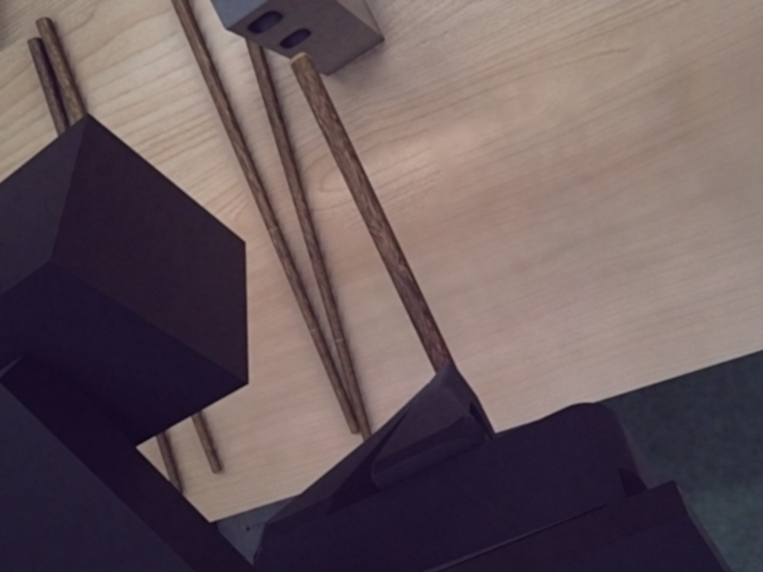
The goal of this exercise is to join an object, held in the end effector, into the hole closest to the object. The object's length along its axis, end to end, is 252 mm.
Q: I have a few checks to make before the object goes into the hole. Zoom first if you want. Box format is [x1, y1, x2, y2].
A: [200, 0, 370, 170]
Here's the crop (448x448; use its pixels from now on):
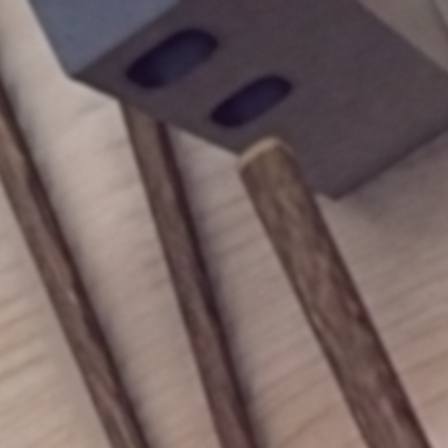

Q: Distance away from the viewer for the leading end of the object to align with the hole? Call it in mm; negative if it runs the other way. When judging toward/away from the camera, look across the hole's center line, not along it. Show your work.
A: Leading end at (263, 157), hole at (172, 59)
Gap along the axis ≈ 16.9 mm
Pushed straight in, it lands at (205, 42)
Its miss has a component of 0.7 px away from the viewer
Scale that way ≈ 3.23 px/mm
Offset = 0.7 / 3.23 = 0.2 mm
Answer: -0.2

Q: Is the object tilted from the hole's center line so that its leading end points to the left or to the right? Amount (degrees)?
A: 2° right

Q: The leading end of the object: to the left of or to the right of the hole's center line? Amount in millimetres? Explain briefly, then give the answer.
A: Leading end at (263, 157), hole at (172, 59)
Gap along the axis ≈ 16.9 mm
Pushed straight in, it lands at (205, 42)
Its miss has a component of 36.7 px to the right
Scale that way ≈ 7.63 px/mm
Offset = 36.7 / 7.63 = 4.8 mm
Answer: 4.8 mm right

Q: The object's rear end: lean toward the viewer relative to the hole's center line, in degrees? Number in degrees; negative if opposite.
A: 18

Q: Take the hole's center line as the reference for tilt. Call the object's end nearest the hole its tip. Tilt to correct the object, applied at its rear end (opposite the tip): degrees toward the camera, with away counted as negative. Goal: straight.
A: -18°

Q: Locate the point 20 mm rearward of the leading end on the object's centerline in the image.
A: (318, 276)

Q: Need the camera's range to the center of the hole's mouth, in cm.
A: 25.8 cm

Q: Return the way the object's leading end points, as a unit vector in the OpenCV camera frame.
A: [-0.39, -0.86, 0.32]

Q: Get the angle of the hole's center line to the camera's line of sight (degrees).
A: 67

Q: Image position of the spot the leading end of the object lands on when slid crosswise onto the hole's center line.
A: (230, 174)

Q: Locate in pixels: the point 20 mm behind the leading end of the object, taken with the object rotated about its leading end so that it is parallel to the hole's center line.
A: (332, 294)
